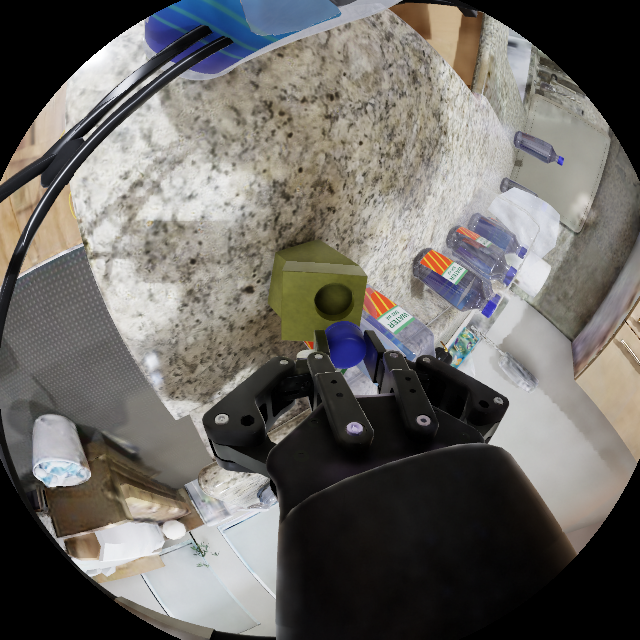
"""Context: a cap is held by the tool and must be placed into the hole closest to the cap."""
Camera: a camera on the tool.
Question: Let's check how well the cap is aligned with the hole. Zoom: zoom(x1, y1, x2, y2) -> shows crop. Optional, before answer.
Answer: zoom(270, 280, 380, 390)
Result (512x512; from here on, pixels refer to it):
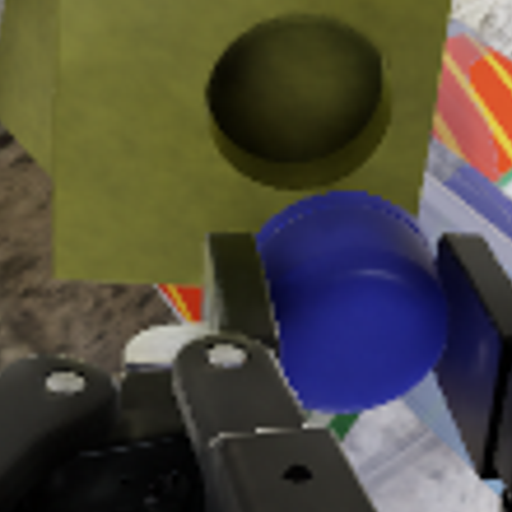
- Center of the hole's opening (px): [299, 105]
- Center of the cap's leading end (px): [336, 273]
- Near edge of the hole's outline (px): [279, 16]
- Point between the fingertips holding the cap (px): [338, 290]
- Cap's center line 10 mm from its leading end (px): [345, 312]
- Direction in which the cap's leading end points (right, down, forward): [-0.06, -0.52, 0.85]
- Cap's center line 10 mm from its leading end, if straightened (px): [344, 308]
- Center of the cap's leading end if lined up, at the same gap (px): [314, 172]
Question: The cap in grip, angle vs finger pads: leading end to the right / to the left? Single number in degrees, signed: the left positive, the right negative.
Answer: 0
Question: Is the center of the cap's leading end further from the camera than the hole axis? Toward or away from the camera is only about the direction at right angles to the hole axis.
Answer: Yes
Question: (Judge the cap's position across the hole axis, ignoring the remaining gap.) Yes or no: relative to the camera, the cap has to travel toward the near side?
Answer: Yes
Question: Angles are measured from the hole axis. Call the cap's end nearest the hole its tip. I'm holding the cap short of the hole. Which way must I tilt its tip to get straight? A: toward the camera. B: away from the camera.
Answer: B
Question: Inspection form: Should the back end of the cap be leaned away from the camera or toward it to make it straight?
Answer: The back end should be leaned 5° toward the camera.
